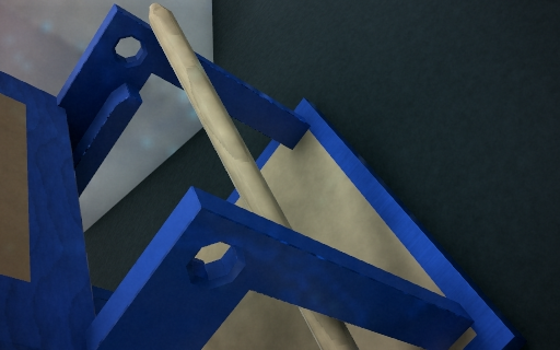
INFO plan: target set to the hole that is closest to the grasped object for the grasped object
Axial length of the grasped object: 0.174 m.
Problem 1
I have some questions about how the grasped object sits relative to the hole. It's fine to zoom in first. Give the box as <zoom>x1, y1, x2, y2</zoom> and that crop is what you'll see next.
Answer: <zoom>100, 0, 220, 120</zoom>
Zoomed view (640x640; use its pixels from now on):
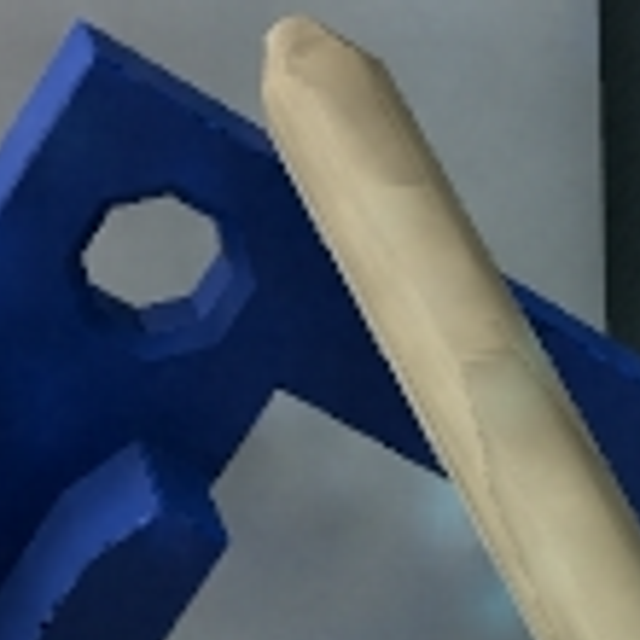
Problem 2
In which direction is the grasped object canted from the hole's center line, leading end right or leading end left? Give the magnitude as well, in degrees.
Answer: 0°
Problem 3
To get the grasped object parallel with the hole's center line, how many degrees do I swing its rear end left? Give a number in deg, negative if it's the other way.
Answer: 0
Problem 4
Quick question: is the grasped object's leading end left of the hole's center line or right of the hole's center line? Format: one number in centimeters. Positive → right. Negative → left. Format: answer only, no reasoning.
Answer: +1.48
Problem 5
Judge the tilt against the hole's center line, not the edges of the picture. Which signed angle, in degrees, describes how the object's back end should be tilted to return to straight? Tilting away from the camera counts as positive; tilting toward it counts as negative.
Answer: -27°
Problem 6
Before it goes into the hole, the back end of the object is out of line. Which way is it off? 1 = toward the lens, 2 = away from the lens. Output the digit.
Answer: 2
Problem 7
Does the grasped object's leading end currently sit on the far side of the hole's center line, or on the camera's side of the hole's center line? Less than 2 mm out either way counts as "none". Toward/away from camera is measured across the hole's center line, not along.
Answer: camera's side
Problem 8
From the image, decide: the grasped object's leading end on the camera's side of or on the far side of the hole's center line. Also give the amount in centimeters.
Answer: camera's side, 1.41 cm
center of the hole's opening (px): (159, 272)
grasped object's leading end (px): (291, 34)
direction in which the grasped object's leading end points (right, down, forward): [-0.45, -0.80, 0.40]
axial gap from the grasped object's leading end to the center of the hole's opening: 0.83 cm
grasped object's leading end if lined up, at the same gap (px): (179, 318)
